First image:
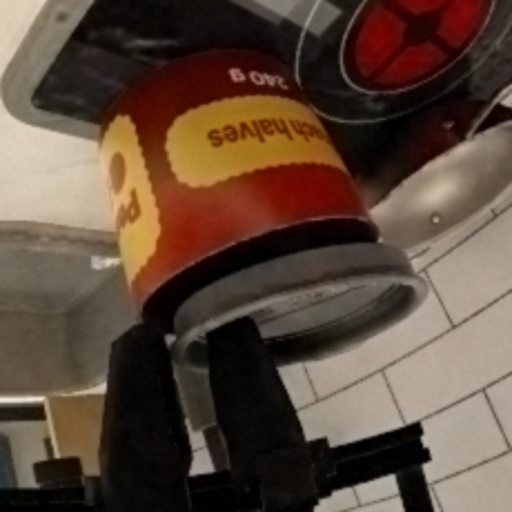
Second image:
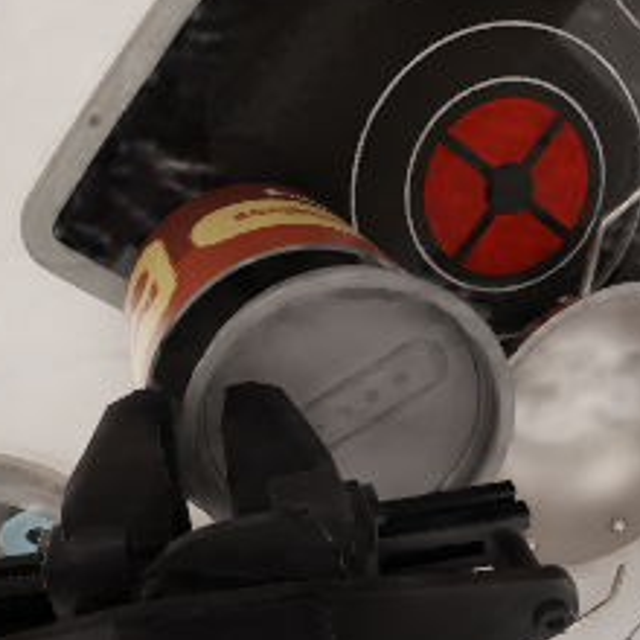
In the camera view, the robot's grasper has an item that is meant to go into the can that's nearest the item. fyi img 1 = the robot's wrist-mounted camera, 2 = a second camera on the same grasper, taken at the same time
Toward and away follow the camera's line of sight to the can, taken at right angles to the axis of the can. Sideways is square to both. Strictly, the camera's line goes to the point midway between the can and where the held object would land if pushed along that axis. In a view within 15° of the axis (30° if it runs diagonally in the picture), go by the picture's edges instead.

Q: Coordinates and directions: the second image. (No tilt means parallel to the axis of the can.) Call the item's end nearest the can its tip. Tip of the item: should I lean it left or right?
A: Left.
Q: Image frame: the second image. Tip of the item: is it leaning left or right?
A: Right.
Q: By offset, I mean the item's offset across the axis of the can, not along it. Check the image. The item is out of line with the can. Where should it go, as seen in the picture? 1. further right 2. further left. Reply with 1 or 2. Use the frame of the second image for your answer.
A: 2
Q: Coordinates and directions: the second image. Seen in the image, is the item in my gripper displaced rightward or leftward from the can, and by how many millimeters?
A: Rightward, 5.4 mm
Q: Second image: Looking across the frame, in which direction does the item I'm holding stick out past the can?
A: To the right.
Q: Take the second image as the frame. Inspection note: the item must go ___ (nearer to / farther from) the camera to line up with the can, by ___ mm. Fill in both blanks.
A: Nearer to, 4.4 mm
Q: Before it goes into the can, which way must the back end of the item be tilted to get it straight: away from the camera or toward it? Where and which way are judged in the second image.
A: The back end must be tilted 4° away from the camera.
